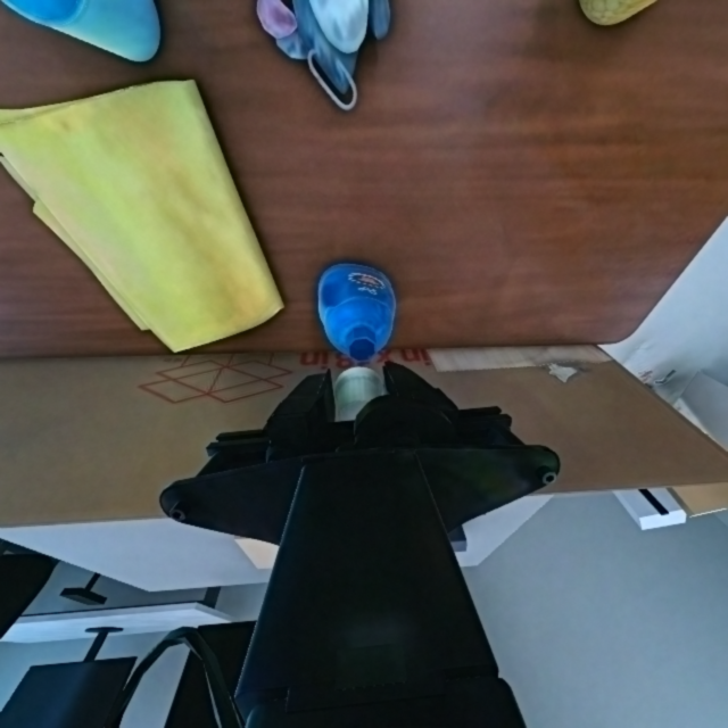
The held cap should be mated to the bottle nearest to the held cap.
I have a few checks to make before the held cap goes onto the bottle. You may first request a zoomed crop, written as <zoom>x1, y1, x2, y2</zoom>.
<zoom>290, 310, 420, 440</zoom>
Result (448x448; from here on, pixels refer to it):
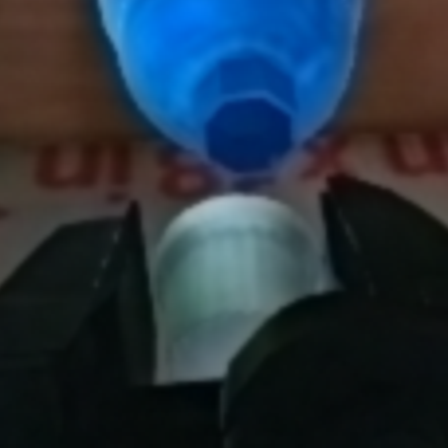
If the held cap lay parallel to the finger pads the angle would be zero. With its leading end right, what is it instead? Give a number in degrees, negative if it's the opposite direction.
0
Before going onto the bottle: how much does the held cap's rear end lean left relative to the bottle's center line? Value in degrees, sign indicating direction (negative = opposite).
0
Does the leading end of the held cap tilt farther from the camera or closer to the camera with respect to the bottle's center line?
farther
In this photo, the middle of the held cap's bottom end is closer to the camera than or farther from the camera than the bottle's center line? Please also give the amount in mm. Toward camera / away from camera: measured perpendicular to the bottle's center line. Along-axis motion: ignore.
farther, 1.8 mm
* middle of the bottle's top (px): (248,136)
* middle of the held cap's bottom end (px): (237,260)
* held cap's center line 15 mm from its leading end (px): (242,325)
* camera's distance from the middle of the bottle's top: 15.2 cm
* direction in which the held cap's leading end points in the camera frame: [-0.06, -0.53, 0.84]
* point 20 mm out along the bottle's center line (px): (255,203)
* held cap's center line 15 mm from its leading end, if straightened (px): (242,332)
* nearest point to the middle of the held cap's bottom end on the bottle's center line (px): (259,250)
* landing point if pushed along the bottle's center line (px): (230,145)
